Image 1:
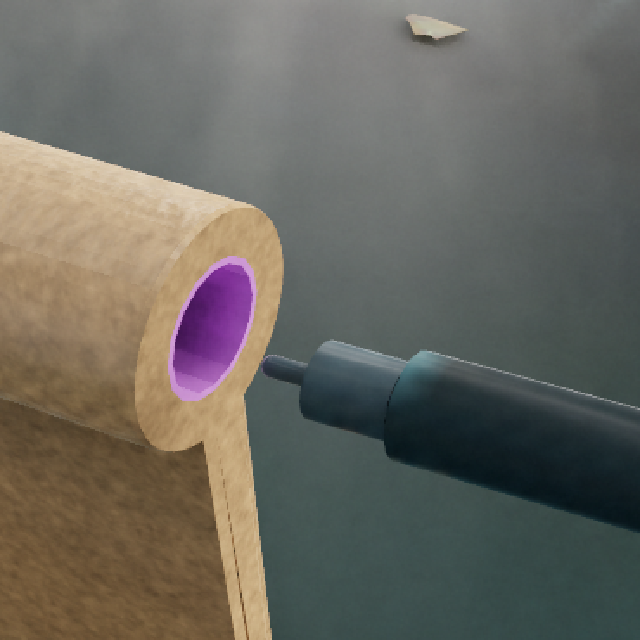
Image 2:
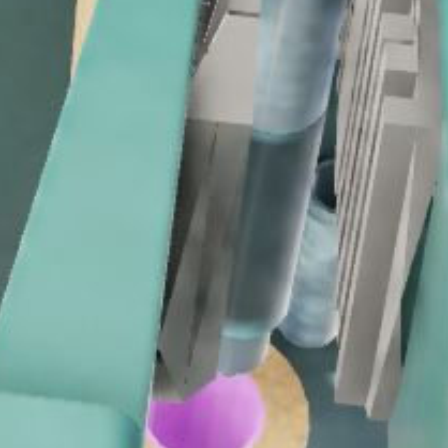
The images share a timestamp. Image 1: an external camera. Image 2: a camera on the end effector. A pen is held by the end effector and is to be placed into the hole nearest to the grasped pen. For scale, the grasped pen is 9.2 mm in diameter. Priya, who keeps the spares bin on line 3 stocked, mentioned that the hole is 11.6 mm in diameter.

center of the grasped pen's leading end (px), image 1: (262, 363)
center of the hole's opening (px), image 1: (214, 328)
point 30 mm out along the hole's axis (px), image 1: (527, 427)
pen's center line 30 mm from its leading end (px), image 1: (590, 456)
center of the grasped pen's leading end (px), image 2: (228, 373)
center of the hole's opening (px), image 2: (201, 409)
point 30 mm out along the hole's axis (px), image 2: (231, 232)
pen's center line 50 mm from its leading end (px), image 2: (282, 57)
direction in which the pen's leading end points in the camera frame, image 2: [-0.10, 0.72, 0.68]
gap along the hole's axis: 6.3 mm
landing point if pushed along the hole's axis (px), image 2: (222, 408)
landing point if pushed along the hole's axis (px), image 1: (199, 343)
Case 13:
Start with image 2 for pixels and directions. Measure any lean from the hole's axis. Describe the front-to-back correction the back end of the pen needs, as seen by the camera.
Leaning away from the camera
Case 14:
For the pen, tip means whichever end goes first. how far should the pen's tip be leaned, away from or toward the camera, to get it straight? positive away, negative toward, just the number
-2°
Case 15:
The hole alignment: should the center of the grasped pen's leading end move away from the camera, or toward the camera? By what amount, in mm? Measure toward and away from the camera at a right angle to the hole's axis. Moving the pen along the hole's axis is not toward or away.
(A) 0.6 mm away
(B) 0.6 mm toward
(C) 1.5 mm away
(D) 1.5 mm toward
B
